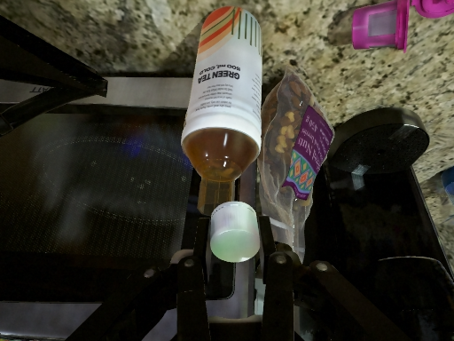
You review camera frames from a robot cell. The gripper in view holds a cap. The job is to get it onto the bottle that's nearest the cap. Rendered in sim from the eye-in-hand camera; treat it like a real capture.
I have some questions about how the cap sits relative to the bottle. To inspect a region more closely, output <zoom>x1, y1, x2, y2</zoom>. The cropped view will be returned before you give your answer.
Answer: <zoom>170, 170, 300, 300</zoom>
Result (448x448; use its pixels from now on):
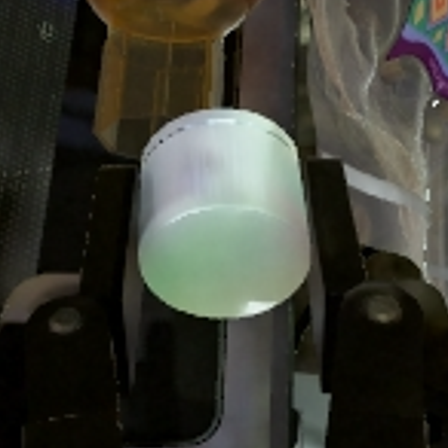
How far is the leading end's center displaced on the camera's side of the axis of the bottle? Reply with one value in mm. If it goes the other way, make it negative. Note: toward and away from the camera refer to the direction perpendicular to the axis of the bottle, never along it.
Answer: 10
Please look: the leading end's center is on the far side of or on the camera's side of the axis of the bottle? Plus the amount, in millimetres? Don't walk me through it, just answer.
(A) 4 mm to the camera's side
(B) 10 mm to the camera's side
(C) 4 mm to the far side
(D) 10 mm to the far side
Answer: B
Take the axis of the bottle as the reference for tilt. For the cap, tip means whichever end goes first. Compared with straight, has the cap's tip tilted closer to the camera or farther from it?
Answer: Farther from the camera.
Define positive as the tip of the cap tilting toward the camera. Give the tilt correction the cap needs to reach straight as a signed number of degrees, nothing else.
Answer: 21.6
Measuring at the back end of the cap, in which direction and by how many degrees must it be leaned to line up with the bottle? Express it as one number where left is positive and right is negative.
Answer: +1.9°
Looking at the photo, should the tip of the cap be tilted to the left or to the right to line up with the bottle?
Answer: To the right.
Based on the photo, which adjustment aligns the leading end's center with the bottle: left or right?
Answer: left
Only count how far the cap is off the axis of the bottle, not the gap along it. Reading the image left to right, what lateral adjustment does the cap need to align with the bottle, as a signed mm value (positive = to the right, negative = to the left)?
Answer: -13 mm
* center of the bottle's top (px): [156, 139]
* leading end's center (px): [219, 166]
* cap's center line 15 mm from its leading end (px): [220, 227]
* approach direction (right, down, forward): [0.06, -0.85, 0.52]
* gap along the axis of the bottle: 9 mm
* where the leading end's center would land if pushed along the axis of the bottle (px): [221, 123]
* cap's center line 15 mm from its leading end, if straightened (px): [215, 242]
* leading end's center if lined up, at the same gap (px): [153, 181]
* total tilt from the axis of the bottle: 21.7°
